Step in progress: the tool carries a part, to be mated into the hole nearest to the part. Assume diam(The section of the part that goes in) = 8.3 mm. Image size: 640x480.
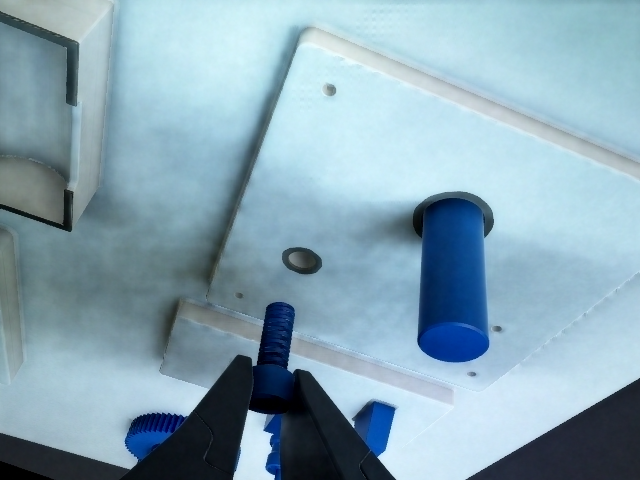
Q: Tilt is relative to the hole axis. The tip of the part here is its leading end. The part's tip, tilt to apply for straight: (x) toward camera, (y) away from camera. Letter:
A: y

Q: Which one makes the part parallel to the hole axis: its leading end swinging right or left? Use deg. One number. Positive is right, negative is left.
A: 4

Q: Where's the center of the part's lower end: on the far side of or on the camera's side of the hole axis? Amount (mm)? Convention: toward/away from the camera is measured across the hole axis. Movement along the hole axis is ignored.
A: 4 mm to the camera's side
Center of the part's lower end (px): x=280, y=310
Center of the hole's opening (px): x=301, y=260
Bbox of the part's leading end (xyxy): [266, 301, 295, 317]
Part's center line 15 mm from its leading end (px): x=273, y=357
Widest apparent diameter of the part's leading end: 30 px
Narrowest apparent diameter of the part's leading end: 16 px
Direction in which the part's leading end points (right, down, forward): [0.09, -0.77, 0.63]

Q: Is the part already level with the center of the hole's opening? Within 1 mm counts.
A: No
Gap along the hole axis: 23 mm
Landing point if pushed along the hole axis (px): x=295, y=250
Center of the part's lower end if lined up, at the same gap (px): x=288, y=319
